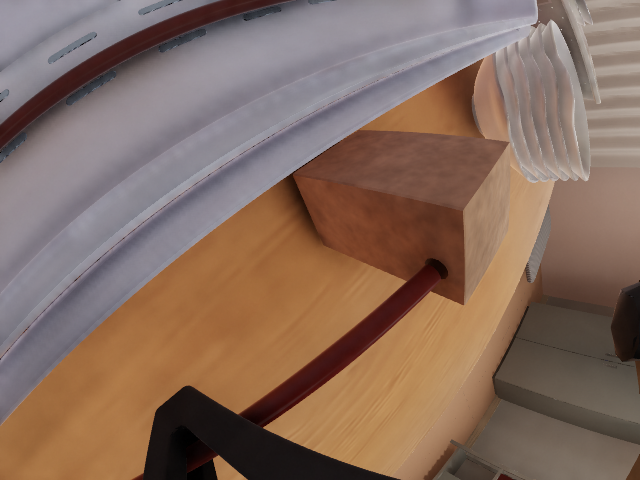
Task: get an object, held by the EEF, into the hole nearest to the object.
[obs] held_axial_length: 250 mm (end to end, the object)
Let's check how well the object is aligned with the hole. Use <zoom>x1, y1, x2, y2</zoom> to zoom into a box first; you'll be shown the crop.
<zoom>350, 220, 490, 360</zoom>
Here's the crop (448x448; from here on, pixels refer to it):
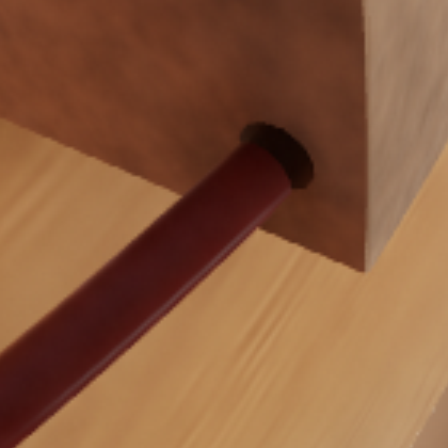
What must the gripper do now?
Swing the object's back end 8 degrees right and 5 degrees to the near side, pivoting on its leading end. Then slide it straight in.
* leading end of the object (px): [263, 171]
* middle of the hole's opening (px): [276, 156]
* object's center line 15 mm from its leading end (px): [143, 283]
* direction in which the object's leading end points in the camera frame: [0.78, -0.56, 0.27]
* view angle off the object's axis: 62 degrees
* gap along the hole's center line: 2.4 mm
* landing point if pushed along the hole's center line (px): [276, 153]
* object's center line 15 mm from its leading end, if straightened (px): [165, 295]
